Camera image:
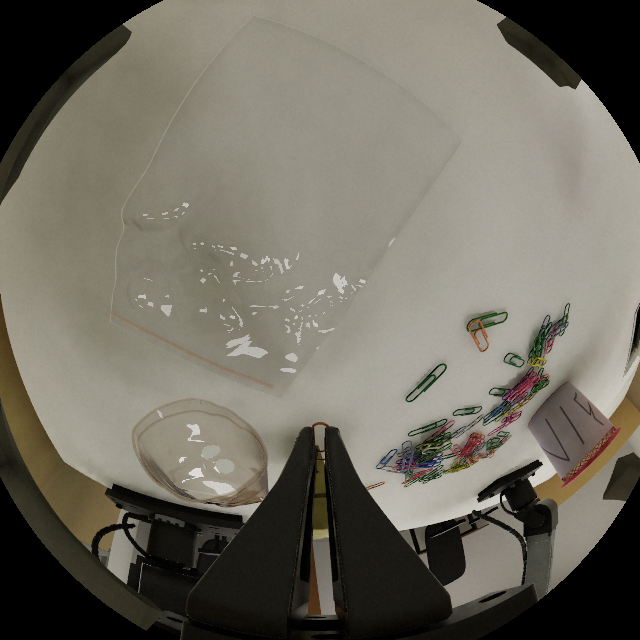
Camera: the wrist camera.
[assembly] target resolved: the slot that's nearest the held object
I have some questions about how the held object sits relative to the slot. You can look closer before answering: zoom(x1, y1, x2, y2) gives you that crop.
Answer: zoom(250, 400, 370, 520)
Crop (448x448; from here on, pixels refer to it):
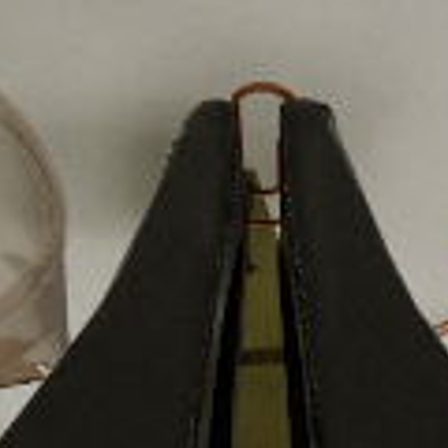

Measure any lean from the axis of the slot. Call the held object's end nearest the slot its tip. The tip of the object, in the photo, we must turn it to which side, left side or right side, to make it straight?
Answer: left

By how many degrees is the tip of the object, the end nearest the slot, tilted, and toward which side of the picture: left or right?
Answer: 7° to the right

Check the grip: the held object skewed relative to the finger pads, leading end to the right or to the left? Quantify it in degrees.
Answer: 0°

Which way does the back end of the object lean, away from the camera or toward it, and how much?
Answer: Toward the camera, 2 degrees.

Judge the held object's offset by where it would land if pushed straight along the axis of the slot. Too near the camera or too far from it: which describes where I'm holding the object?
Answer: Too far from it.

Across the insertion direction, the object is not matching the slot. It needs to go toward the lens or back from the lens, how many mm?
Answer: Toward the lens, 5.3 mm.

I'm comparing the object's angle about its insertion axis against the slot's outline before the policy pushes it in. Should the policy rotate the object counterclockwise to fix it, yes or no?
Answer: Yes.

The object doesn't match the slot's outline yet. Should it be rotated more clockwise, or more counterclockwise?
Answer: It should be rotated more counterclockwise.

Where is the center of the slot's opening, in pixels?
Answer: (252, 357)

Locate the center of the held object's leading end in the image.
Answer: (262, 225)

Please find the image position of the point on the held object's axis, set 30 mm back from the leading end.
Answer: (258, 91)

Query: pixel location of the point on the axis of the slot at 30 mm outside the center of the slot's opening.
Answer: (276, 278)

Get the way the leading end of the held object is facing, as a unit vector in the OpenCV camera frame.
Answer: [0.01, 0.87, 0.49]

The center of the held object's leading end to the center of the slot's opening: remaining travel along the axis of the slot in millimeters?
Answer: 33.6 mm

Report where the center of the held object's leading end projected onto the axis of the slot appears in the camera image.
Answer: (280, 266)

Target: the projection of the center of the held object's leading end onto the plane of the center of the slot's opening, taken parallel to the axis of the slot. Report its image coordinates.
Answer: (238, 322)

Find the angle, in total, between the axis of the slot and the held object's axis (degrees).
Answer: 7°
